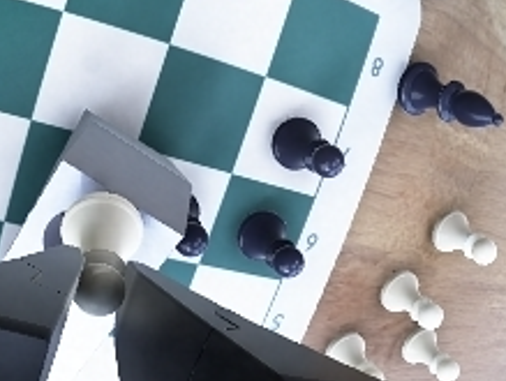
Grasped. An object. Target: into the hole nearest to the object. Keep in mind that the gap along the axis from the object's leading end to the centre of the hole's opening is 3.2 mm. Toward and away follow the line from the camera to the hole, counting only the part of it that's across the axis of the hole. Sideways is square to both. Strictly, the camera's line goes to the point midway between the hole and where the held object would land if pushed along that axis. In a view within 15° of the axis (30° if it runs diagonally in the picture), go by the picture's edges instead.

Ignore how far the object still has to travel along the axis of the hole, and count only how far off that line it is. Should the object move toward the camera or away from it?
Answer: away

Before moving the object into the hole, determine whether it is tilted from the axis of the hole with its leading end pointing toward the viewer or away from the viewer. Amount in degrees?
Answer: toward, 1°

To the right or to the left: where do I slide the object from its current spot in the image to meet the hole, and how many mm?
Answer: To the left, 2.1 mm

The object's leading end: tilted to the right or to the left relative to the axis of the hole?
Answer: left

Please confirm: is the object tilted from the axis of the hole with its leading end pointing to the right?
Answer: no

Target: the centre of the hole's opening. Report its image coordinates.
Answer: [83, 246]

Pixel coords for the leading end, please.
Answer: [102, 226]

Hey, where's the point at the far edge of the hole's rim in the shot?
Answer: [68, 278]

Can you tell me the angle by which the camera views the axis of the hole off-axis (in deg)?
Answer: 31°

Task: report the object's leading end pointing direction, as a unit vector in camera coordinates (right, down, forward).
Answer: [-0.05, -0.46, 0.89]

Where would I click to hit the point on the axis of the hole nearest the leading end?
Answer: [80, 252]

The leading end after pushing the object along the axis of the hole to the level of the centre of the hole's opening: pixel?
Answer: [104, 220]

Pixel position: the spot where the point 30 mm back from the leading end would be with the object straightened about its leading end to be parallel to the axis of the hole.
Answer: [74, 287]
